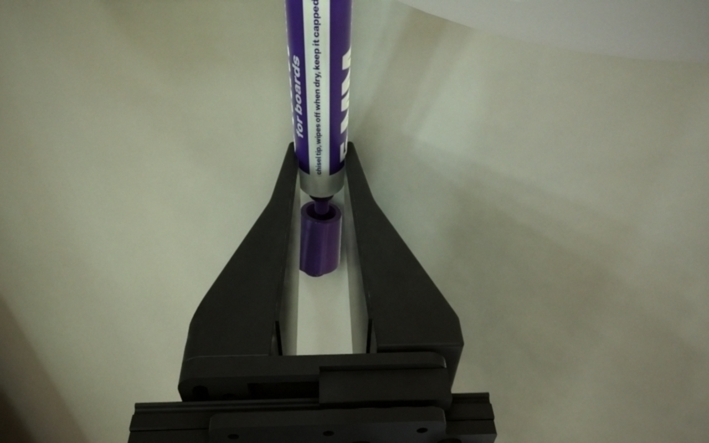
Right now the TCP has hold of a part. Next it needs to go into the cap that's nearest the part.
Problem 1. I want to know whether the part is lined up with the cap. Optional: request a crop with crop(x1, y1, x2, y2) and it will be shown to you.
crop(260, 130, 390, 260)
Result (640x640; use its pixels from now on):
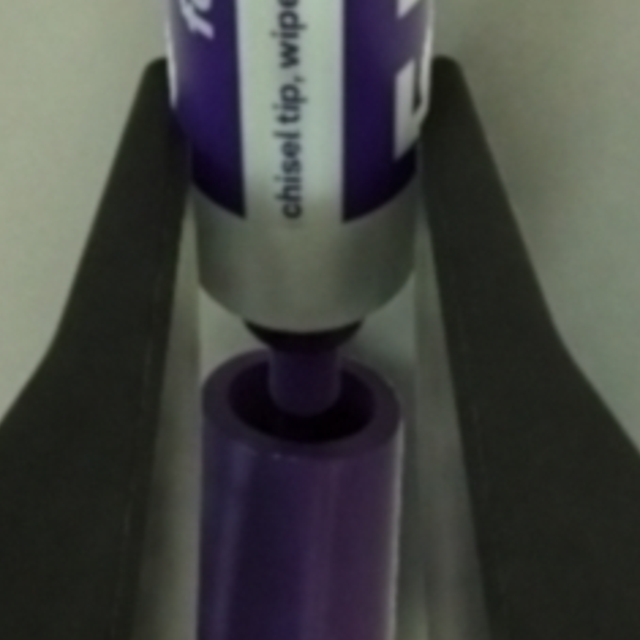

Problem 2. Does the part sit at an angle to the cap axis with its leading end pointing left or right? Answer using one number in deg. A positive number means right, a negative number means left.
+4

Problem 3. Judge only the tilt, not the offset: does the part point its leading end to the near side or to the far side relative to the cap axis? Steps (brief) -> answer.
If it were straight, the part would be seen about 56° from end-on
It's seen about 36° from end-on
Its tail end leans 56 - 36 = 20° to the near side, so its leading end points to the far side
=> Far side

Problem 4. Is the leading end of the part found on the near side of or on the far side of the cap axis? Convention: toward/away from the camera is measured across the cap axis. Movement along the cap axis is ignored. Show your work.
Leading end at (305, 404), cap at (301, 399)
Gap along the axis ≈ 1.2 mm
Pushed straight in, it lands at (303, 417)
Its miss has a component of 17.7 px to the near side
Scale that way ≈ 7.57 px/mm
Offset = 17.7 / 7.57 = 2.3 mm
=> Near side

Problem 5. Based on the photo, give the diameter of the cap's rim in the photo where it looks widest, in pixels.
150 px

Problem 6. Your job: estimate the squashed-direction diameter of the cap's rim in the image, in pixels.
83 px

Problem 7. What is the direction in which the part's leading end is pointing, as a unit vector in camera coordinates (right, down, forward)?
[-0.04, 0.58, 0.82]
